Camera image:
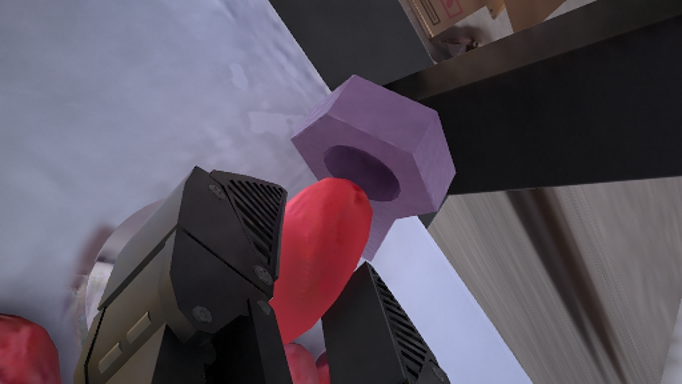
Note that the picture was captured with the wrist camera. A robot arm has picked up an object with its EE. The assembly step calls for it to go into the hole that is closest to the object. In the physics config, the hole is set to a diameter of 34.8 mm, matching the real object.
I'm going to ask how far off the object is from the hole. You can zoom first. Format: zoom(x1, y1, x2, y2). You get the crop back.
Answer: zoom(240, 70, 460, 290)
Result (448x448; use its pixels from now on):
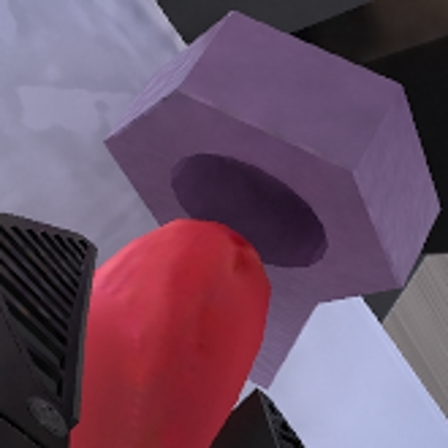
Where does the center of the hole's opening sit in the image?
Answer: (246, 214)
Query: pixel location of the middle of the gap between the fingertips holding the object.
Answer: (130, 365)
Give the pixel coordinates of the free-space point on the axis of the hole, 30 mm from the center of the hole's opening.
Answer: (173, 336)
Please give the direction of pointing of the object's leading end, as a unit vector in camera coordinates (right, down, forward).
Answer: [0.59, -0.78, 0.22]
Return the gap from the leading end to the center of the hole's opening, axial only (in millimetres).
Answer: 5.8 mm
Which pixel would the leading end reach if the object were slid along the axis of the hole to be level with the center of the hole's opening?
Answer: (249, 215)
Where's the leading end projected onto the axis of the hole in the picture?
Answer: (233, 236)
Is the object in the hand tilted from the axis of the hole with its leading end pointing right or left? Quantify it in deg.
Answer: right, 6°
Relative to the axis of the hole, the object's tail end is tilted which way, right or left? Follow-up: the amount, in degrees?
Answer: left, 6°
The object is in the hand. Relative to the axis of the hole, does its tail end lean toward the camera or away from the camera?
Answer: away
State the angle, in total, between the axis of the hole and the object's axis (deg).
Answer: 14°
